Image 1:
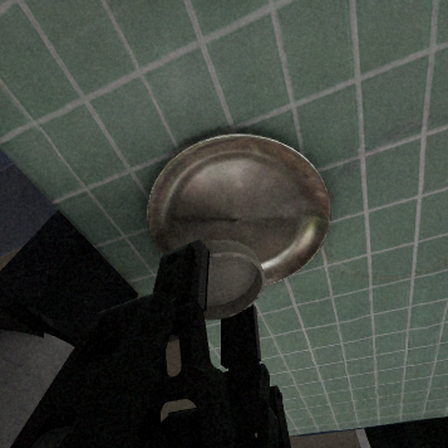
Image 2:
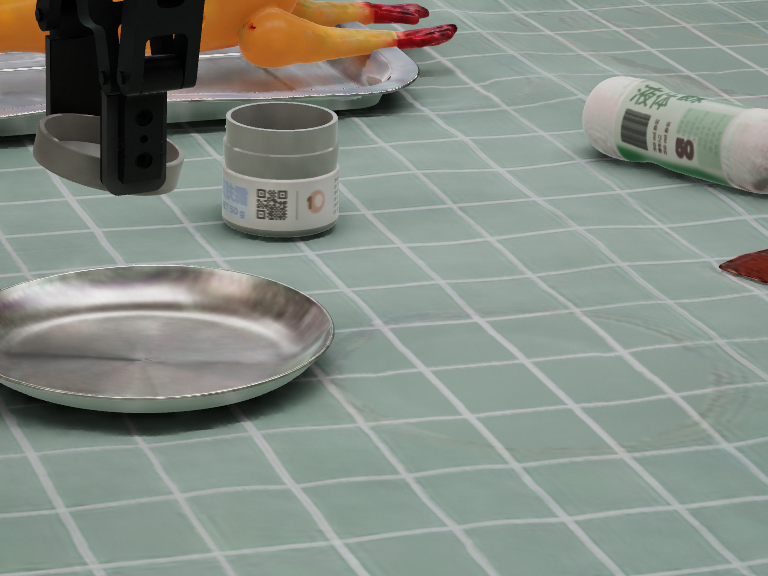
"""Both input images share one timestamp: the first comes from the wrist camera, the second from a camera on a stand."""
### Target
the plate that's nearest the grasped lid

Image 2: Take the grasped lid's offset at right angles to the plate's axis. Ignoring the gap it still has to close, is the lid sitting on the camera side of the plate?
No
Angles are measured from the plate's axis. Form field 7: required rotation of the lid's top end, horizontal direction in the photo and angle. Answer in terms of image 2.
Left, 12.7°
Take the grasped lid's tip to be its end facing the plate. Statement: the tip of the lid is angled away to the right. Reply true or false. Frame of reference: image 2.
false
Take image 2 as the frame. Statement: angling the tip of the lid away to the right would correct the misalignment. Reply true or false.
true
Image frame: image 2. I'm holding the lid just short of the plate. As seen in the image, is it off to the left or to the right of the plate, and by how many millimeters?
To the left, 12.9 mm
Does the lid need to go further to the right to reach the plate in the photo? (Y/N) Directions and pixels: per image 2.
Y
